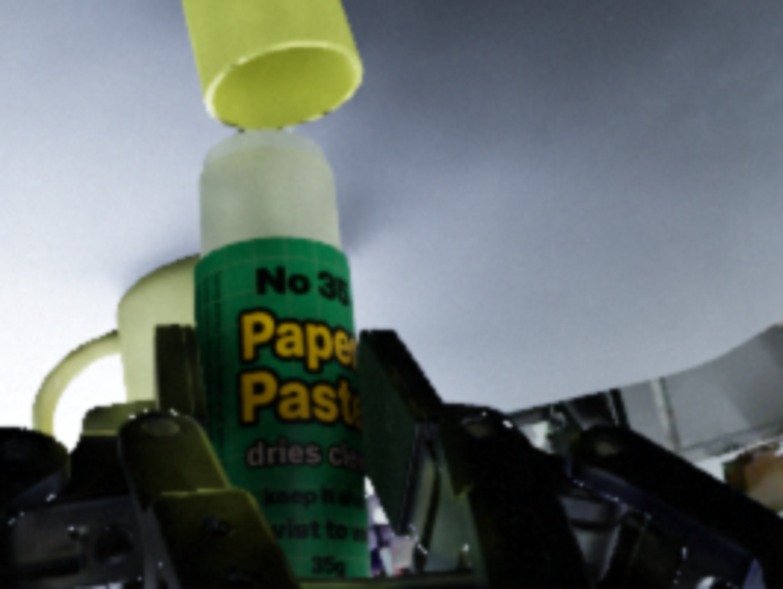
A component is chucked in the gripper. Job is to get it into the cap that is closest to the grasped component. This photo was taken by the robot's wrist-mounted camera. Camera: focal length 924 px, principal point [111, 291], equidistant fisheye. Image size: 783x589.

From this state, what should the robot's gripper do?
Tilt the component's tail end 8° to the right and 5° further from the camera, pivoting on its leading end. Shift the component 0.73 cm to the right and 1.75 cm nearer to the camera. Then slide it straight in.
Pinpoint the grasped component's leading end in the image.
[264, 160]
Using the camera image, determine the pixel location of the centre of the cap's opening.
[284, 89]
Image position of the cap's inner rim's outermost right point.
[356, 71]
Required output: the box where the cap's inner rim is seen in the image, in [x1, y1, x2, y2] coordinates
[212, 46, 356, 127]
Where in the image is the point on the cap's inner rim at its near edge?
[275, 50]
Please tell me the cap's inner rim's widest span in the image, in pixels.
147 px
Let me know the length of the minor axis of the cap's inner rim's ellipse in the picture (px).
75 px
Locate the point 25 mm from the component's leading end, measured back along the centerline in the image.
[271, 273]
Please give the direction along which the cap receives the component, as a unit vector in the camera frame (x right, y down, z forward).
[-0.14, -0.93, 0.35]
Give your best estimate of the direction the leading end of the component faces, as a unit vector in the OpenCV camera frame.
[0.02, -0.92, 0.40]
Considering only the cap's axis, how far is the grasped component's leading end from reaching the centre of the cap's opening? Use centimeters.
0.47 cm
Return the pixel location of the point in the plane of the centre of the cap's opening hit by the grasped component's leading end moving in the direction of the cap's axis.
[259, 140]
